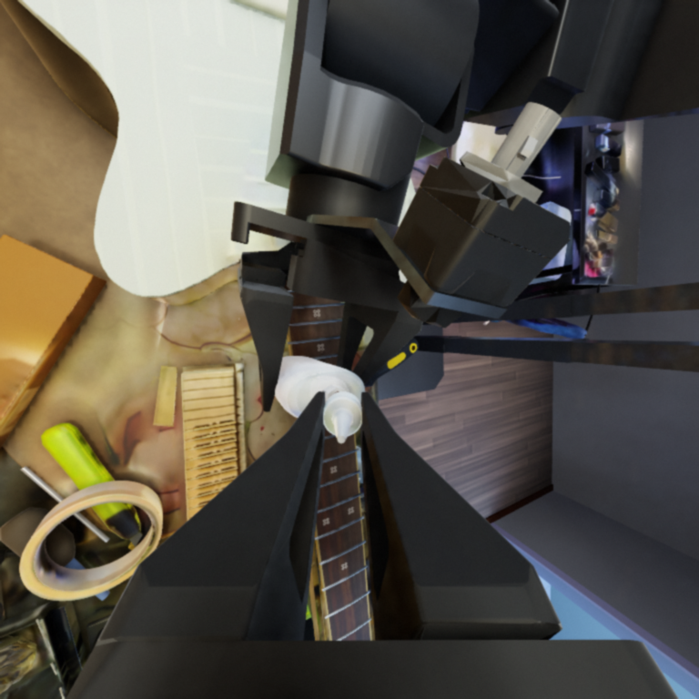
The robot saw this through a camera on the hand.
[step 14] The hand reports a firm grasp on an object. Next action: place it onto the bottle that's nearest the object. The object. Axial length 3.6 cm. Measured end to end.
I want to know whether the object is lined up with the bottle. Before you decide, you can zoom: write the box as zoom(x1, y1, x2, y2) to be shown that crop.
zoom(300, 340, 450, 490)
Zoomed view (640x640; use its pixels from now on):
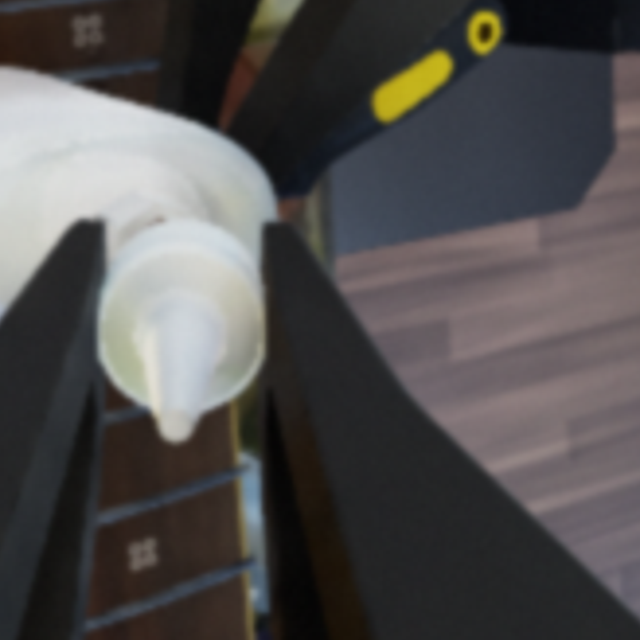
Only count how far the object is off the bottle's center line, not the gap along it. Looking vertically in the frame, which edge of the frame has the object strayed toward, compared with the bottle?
The bottom edge
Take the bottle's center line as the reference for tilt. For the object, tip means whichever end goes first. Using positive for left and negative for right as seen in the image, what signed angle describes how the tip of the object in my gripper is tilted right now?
-24.4°
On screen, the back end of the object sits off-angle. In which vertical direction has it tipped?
Up
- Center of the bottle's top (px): (163, 260)
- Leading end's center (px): (183, 300)
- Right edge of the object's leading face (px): (264, 298)
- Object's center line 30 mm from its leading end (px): (177, 399)
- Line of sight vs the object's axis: 13.9°
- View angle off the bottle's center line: 26.7°
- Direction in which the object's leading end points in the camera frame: [-0.01, -0.02, 1.00]
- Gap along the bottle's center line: 6 mm
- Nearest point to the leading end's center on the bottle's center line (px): (185, 274)
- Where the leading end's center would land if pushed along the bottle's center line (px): (160, 285)
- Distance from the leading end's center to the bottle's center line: 3 mm
